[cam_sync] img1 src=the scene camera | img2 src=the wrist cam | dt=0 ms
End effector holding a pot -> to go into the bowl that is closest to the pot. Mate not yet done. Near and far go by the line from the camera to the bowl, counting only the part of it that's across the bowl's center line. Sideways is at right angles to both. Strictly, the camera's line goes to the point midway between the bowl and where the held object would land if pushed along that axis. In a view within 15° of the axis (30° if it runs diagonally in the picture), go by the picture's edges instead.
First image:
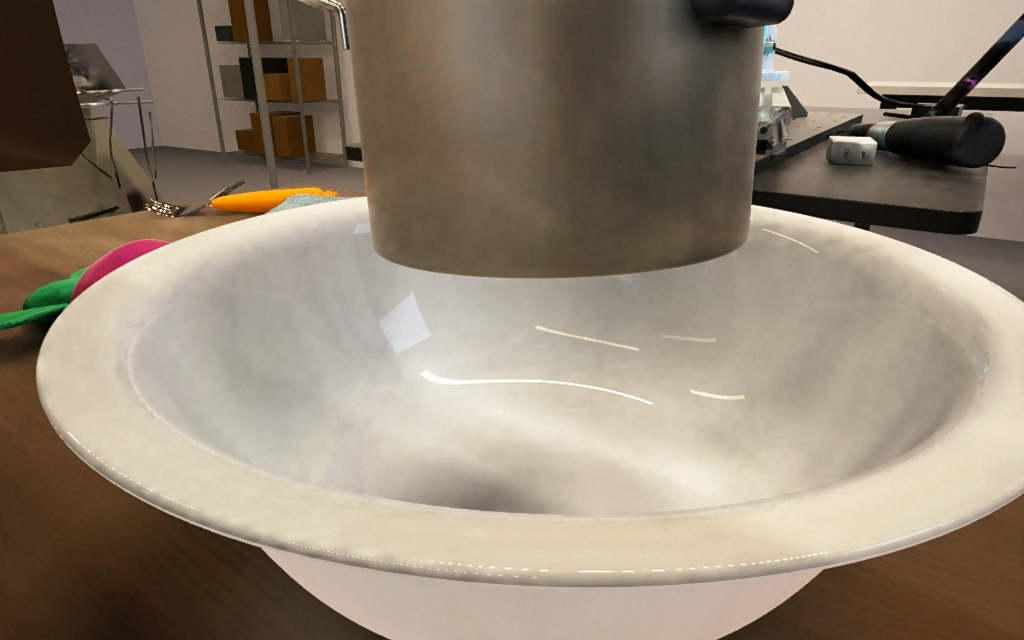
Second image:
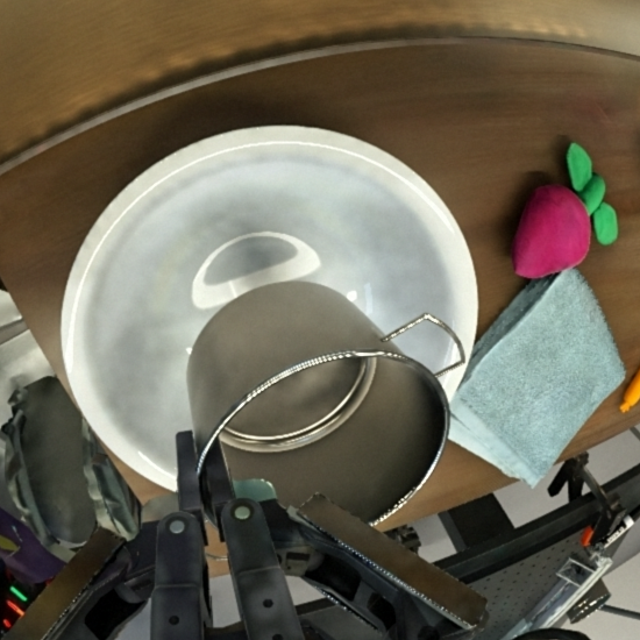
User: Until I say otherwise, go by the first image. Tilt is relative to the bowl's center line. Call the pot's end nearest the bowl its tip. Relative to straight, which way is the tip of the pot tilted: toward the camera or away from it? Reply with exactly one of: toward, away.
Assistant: toward

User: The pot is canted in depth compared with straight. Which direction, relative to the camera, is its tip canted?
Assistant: Toward the camera

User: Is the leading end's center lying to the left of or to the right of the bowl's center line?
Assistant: Right
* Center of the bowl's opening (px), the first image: [540, 262]
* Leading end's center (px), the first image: [556, 237]
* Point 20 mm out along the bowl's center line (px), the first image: [542, 183]
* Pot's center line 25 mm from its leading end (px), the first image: [554, 133]
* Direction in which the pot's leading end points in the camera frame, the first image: [0.04, 0.95, 0.30]
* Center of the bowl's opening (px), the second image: [285, 357]
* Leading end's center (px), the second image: [283, 370]
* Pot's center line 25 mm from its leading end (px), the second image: [299, 402]
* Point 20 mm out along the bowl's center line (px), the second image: [293, 380]
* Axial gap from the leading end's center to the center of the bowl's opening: 6 mm
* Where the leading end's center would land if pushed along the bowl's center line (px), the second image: [280, 364]
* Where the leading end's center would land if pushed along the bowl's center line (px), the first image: [555, 262]

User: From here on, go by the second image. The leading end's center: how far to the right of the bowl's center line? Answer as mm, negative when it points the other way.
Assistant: -3

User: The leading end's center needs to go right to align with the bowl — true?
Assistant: Yes

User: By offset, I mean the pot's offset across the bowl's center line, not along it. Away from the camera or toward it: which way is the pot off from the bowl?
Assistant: away

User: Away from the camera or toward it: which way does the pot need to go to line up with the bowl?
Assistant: toward
